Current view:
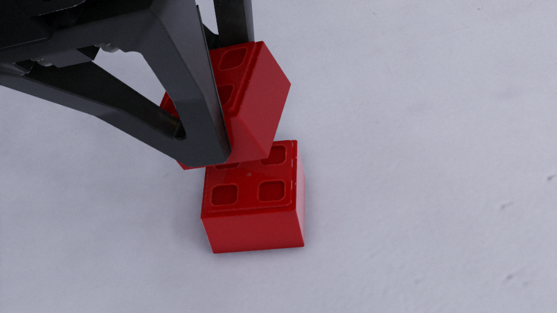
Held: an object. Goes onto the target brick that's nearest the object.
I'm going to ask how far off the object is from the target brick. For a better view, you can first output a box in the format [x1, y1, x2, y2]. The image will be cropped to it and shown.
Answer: [150, 30, 360, 240]
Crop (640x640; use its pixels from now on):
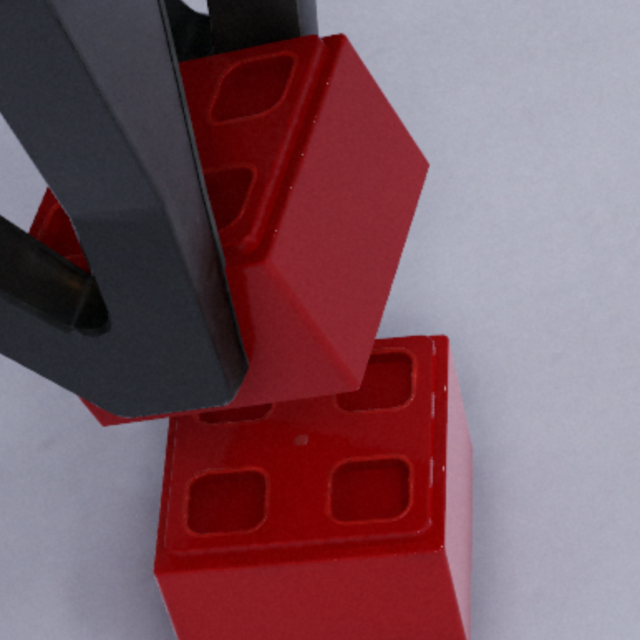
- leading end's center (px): (266, 294)
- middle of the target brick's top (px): (300, 439)
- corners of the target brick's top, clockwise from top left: (181, 354), (434, 330), (429, 531), (160, 553)
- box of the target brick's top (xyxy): [160, 330, 434, 553]
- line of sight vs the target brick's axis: 43°
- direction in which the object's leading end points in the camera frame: [0.45, 0.63, 0.63]
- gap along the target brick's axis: 20.7 mm
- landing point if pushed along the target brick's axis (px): (303, 426)
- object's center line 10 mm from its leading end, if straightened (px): (247, 225)
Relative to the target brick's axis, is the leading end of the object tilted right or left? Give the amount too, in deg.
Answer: right, 16°
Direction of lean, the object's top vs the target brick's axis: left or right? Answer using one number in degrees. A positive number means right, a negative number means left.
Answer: -16
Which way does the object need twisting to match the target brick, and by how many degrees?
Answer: Counterclockwise, 13°
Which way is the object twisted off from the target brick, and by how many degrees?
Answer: Clockwise, 13°
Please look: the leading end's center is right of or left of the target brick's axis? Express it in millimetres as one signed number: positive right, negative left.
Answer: 0.7
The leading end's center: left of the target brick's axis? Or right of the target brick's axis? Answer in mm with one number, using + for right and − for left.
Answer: 0.7
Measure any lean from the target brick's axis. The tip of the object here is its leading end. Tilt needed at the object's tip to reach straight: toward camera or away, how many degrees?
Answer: Away, 6°
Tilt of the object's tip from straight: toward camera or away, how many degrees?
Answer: Toward, 6°
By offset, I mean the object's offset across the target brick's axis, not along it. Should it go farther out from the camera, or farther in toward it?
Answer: Farther in toward the camera, 1.7 mm.
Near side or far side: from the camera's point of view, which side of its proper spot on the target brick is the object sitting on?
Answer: Far side
